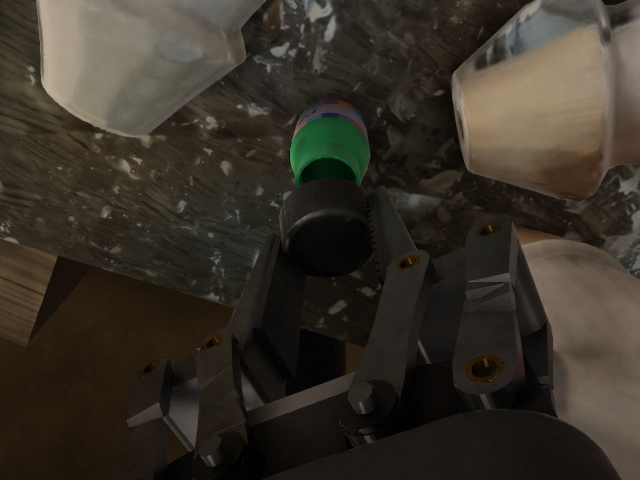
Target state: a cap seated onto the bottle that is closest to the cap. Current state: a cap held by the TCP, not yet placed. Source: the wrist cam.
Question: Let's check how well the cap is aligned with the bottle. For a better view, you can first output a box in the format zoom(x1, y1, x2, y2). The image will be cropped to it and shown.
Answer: zoom(250, 110, 420, 280)
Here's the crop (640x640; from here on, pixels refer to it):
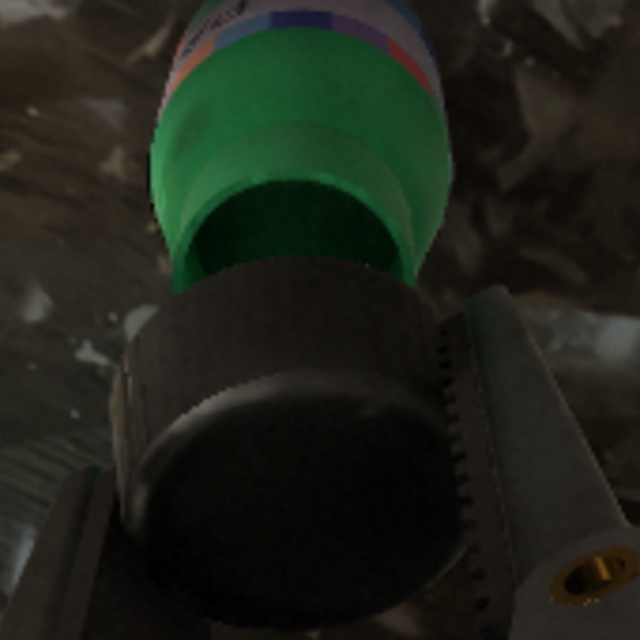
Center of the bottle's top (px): [292, 286]
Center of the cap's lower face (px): [286, 395]
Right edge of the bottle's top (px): [416, 293]
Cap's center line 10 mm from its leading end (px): [299, 462]
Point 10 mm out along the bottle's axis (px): [290, 320]
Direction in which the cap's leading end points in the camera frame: [-0.11, -0.69, 0.71]
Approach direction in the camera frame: [0.04, -0.47, 0.88]
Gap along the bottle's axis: 30 mm
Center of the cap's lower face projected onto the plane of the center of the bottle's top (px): [293, 285]
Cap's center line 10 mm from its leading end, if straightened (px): [283, 439]
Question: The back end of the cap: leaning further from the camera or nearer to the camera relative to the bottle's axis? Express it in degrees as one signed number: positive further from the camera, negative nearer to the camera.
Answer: 16
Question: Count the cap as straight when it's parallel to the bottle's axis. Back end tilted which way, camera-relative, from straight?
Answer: Away from the camera.
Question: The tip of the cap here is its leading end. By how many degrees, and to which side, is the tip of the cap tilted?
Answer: 9° to the left
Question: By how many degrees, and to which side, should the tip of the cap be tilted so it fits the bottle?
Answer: 9° to the right
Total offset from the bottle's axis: 0 mm
